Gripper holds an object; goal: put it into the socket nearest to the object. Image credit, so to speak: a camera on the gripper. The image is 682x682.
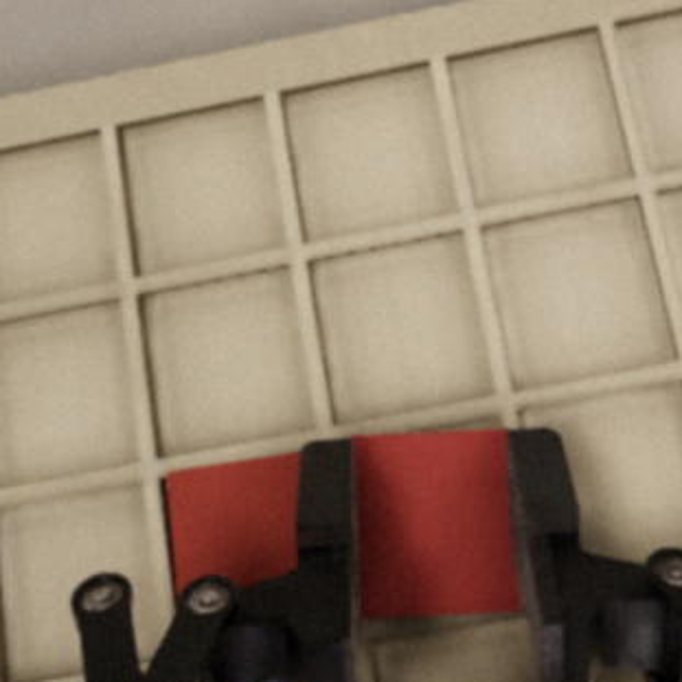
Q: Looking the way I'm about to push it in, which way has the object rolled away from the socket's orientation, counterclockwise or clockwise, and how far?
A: Clockwise, 8.3°.
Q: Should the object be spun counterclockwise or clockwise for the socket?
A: Counterclockwise
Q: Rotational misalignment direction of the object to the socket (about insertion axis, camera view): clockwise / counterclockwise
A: clockwise
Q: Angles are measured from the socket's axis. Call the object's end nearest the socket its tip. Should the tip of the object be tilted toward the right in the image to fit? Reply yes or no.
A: yes
